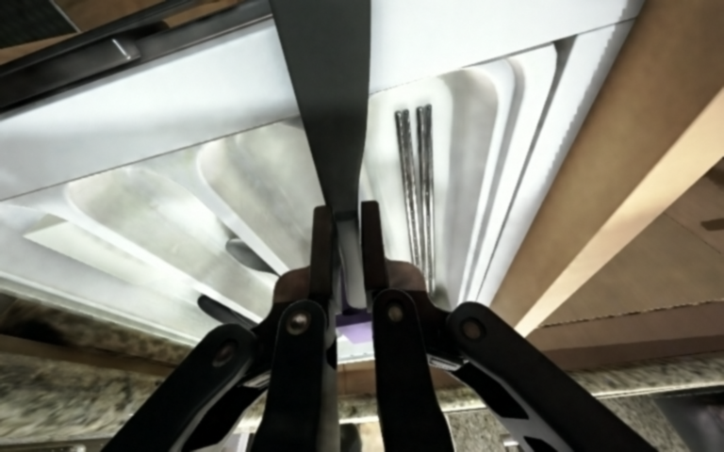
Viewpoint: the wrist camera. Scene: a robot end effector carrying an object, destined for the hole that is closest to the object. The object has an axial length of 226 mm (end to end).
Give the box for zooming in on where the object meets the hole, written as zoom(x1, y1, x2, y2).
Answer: zoom(310, 230, 410, 330)
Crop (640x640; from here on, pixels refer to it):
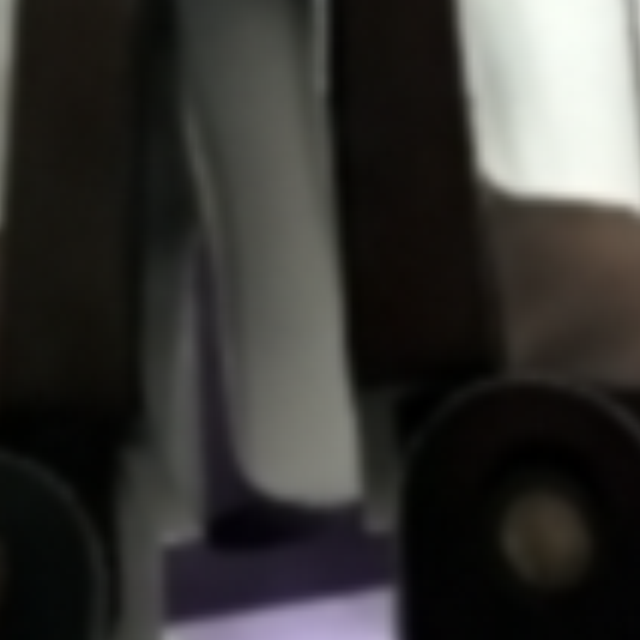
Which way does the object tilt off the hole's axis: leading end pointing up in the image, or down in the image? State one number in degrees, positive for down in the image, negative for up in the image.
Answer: -3
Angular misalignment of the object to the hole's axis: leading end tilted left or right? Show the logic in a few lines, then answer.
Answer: Leading end at (329, 490)
50 mm back along its center line: (303, 322)
If it were straight, that would be at (207, 306)
The difference has a component of 94.5 px right
At about 9.75 px/mm, that's 94.5 / 9.75 = 9.7 mm
Its rear end leans asin(9.7 / 50) = 11° that way, so its leading end points left
Answer: left
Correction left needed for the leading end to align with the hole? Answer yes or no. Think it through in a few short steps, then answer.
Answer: Leading end at (329, 490), hole at (277, 521)
Gap along the axis ≈ 9.3 mm
Pushed straight in, it lands at (347, 517)
Its miss has a component of 70.1 px right
Scale that way ≈ 7.41 px/mm
Offset = 70.1 / 7.41 = 9.5 mm
Answer: yes
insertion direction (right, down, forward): [0.24, 0.63, 0.74]
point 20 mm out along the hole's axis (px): (232, 463)
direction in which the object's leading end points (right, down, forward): [0.05, 0.61, 0.79]
